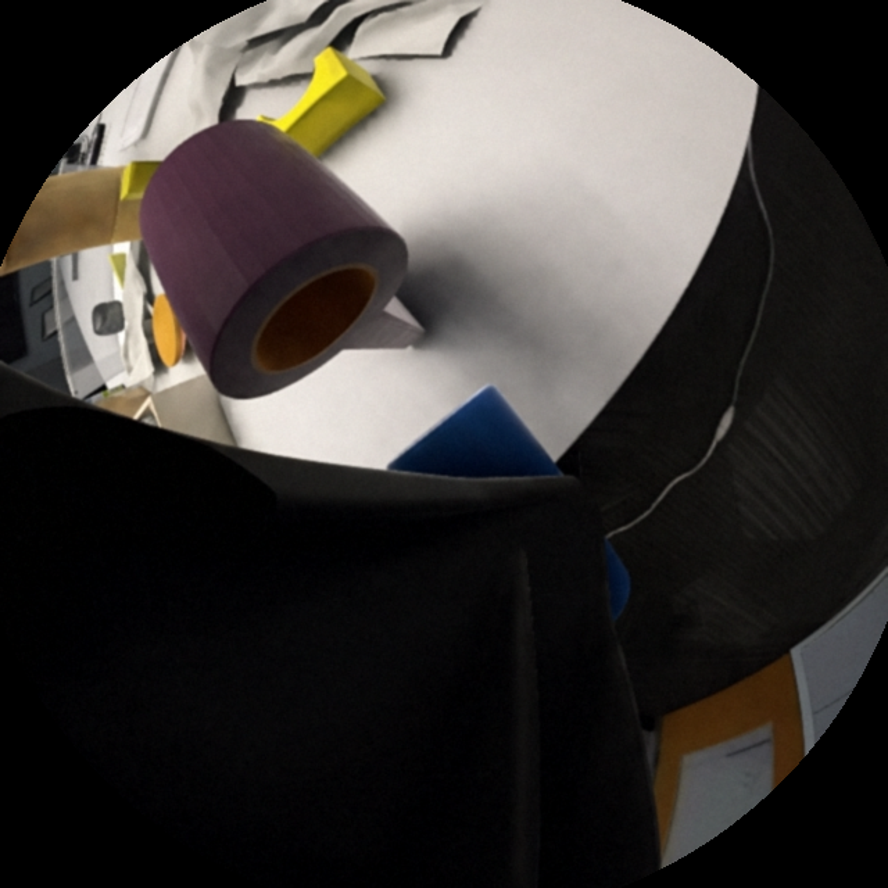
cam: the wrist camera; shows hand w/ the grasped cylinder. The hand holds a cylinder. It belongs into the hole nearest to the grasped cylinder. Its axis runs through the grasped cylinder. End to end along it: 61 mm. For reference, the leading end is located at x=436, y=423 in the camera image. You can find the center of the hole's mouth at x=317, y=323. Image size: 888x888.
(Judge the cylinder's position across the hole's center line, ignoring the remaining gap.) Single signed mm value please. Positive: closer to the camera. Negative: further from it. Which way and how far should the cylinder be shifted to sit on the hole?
4.0
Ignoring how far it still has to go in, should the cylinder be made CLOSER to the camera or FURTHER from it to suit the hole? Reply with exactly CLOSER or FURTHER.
CLOSER
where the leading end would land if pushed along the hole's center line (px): x=344, y=311
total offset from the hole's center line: 0.75 cm
